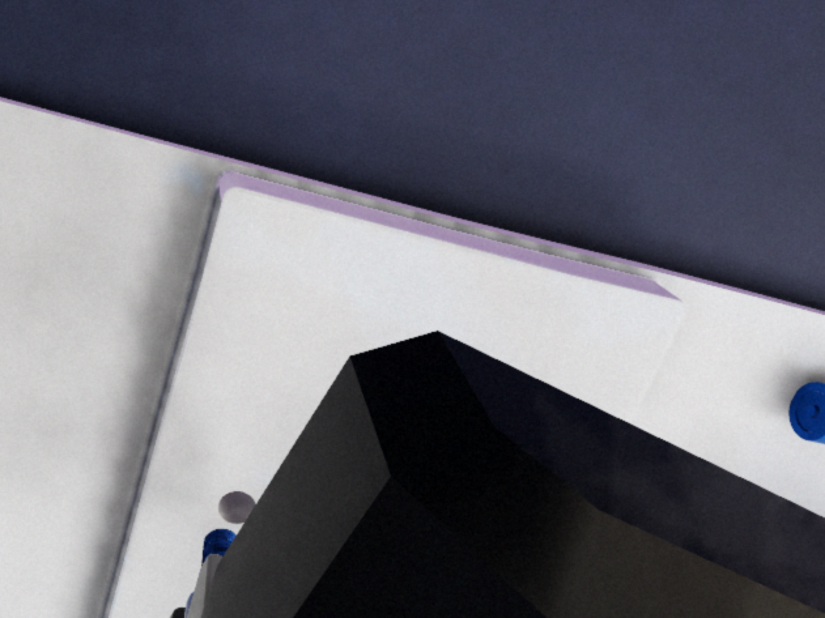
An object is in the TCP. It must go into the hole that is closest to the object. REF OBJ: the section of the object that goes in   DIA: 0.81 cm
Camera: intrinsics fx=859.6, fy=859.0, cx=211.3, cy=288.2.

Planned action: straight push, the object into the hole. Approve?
No. Swing the object's back end 4 deg right, pivoting on its leading end. Shift the object 4.0 mm right and 0.8 mm farther from the camera. Then slide it straight in.

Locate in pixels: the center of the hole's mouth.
[237, 507]

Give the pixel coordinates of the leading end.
[221, 542]

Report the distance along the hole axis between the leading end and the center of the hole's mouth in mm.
13.9 mm

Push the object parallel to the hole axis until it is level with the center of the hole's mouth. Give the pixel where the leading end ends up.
[220, 505]
